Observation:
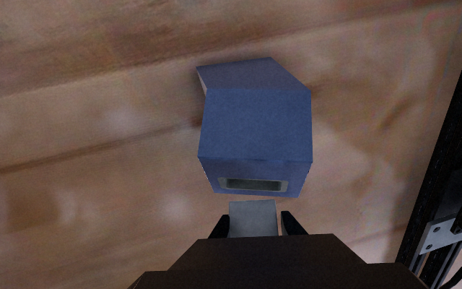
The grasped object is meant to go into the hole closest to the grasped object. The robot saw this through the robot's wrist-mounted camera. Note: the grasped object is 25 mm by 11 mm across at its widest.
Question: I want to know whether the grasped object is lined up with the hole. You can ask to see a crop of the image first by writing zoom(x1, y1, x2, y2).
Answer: zoom(200, 140, 310, 250)
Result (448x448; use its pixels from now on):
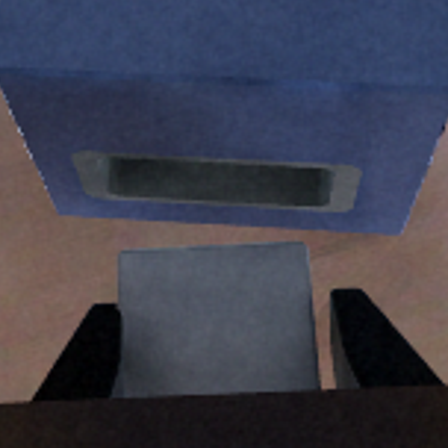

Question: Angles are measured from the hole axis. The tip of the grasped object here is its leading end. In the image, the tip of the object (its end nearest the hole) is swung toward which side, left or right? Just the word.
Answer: left

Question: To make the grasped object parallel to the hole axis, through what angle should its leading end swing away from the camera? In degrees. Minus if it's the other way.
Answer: +1

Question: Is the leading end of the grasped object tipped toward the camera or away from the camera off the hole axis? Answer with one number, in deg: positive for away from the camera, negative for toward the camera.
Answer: -1

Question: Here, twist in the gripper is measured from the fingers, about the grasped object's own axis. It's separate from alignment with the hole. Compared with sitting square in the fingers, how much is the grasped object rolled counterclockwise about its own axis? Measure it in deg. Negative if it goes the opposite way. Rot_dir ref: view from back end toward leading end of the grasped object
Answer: +2

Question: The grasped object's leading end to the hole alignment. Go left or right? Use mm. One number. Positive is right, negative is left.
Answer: 0.0

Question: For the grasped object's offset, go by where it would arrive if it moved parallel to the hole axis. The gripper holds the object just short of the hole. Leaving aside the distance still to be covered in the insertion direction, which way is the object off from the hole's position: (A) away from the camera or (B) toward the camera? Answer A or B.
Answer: A

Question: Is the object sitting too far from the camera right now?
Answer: Yes
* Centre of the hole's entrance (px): (216, 182)
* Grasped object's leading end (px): (211, 253)
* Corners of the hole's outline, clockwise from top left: (95, 156), (335, 168), (328, 207), (108, 195)
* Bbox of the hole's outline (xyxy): [95, 156, 335, 207]
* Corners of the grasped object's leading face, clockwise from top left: (115, 248), (307, 238), (304, 257), (122, 267)
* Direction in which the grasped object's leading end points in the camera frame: [-0.03, -0.91, 0.41]
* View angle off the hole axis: 72°
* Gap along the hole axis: 8.1 mm
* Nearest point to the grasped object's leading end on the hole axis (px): (212, 242)
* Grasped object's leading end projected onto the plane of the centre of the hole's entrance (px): (215, 194)
